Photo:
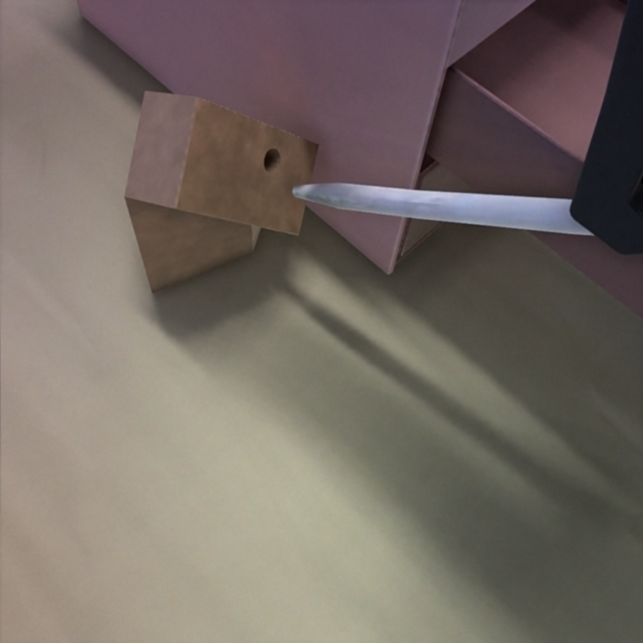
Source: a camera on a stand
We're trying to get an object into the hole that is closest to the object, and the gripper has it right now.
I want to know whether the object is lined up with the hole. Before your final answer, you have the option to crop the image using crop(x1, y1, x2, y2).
crop(220, 120, 360, 260)
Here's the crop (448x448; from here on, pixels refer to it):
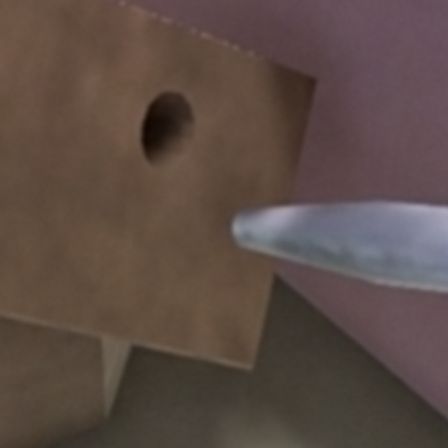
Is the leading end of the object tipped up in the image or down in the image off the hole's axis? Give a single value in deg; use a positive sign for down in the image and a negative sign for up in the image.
4
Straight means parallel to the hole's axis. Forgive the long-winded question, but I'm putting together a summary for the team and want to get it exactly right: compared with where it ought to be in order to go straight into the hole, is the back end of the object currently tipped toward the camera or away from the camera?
Toward
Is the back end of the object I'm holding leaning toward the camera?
Yes.
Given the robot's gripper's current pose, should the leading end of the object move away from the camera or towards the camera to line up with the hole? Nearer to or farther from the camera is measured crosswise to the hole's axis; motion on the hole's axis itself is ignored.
Towards
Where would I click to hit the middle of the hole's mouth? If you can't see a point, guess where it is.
(167, 131)
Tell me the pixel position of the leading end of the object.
(245, 228)
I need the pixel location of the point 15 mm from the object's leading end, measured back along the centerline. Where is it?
(378, 240)
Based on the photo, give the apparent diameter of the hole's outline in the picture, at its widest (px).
81 px
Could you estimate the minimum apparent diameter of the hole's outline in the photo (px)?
53 px
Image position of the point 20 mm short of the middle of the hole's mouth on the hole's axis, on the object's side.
(351, 161)
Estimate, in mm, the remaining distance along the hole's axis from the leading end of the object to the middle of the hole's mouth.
7 mm
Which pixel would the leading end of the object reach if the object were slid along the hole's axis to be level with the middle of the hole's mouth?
(187, 217)
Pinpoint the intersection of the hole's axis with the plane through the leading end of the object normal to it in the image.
(226, 140)
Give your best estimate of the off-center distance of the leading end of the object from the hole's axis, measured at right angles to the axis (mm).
8 mm
